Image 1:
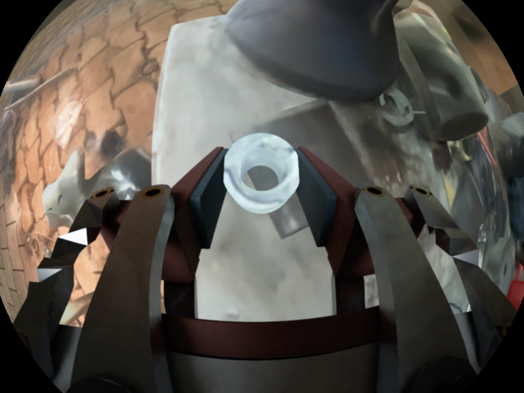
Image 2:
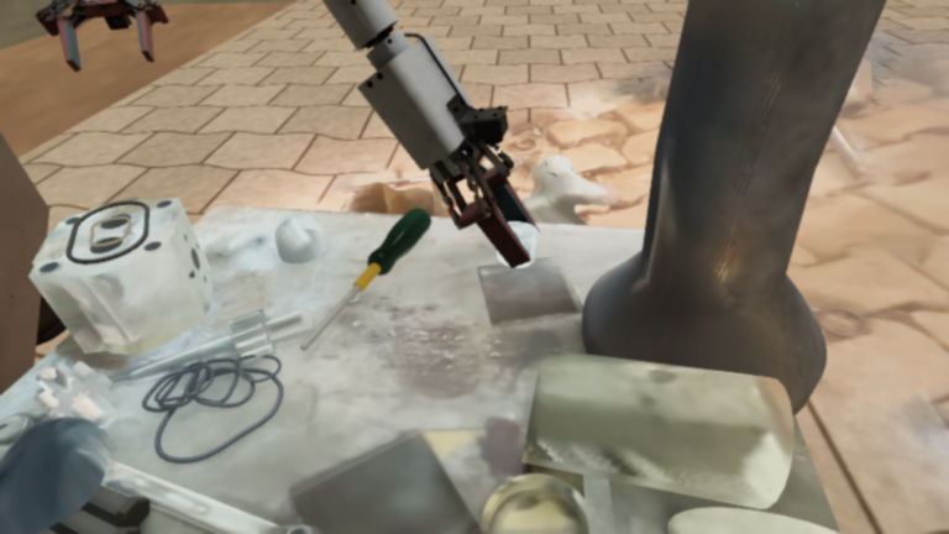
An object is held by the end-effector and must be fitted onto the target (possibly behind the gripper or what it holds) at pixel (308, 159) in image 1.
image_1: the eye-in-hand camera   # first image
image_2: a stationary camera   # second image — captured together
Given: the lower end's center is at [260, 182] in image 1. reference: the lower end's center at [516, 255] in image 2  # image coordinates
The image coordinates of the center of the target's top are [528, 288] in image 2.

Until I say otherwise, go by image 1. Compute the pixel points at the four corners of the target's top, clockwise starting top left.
[227, 132], [327, 96], [378, 187], [279, 242]
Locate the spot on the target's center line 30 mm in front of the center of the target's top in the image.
[322, 143]
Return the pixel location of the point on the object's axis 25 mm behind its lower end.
[261, 169]
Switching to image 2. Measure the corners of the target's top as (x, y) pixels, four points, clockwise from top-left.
[475, 265], [558, 255], [587, 313], [491, 326]
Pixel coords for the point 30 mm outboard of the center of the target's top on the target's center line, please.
[529, 262]
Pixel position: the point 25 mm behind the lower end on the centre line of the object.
[518, 234]
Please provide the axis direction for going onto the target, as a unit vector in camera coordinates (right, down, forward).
[0.03, 0.79, 0.61]
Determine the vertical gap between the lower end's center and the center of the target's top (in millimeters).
9.7 mm
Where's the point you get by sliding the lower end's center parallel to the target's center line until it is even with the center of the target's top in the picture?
[516, 263]
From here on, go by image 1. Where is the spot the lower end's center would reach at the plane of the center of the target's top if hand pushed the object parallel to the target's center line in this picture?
[260, 185]
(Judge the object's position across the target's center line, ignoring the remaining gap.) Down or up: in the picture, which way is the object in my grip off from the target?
down
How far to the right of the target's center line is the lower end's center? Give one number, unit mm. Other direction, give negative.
-33.7
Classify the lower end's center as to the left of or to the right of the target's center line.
Left
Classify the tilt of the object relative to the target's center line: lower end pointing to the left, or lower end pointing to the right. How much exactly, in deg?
Right, 0.8°
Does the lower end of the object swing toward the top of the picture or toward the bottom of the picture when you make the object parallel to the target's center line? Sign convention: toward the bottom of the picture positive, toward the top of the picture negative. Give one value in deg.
-3.7
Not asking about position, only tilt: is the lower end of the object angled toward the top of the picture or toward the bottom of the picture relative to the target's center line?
Down
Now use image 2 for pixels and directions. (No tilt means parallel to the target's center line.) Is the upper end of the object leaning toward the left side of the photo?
No
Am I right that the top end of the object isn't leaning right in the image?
No
